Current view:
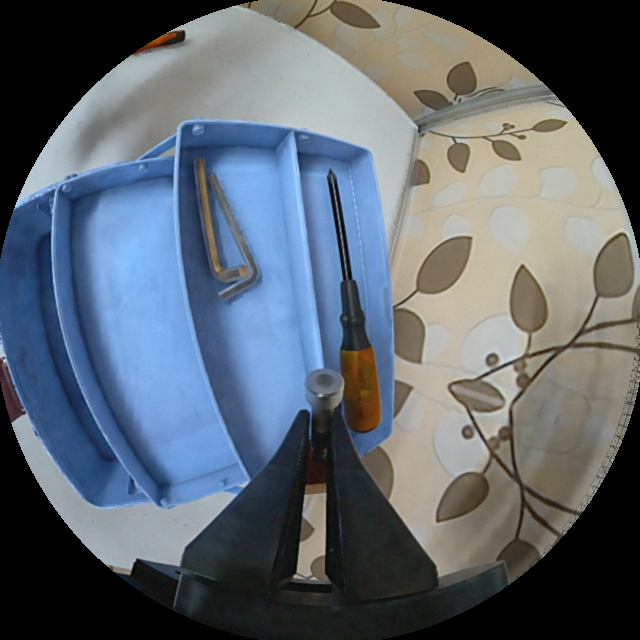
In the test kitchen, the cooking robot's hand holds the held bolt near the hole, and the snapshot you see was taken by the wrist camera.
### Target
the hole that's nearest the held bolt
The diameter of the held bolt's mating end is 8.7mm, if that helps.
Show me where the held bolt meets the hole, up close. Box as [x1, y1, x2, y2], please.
[250, 400, 350, 500]
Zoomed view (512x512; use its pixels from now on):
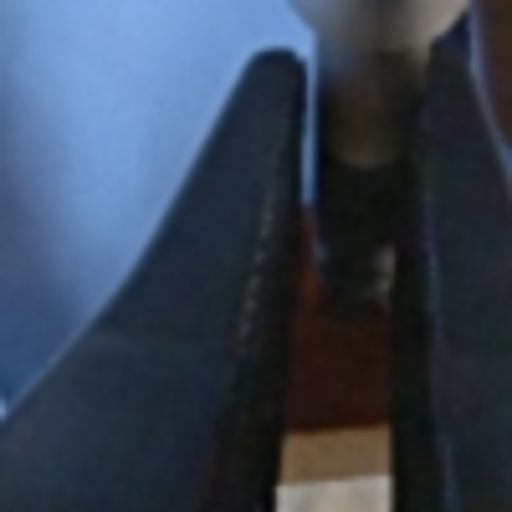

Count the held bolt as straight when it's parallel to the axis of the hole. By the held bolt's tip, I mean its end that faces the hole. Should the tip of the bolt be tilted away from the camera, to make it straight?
Yes

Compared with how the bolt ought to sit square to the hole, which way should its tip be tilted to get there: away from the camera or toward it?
Away from the camera

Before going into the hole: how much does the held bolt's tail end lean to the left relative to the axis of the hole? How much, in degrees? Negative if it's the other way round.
0
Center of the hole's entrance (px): (352, 285)
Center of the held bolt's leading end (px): (355, 264)
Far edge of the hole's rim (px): (356, 246)
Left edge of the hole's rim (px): (306, 281)
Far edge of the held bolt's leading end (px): (358, 229)
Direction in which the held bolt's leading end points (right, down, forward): [-0.03, 0.86, 0.51]
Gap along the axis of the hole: 1.02 cm
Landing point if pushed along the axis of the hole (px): (352, 300)
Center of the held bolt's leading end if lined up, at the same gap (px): (355, 249)
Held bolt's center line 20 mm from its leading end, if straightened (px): (363, 176)
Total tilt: 2°
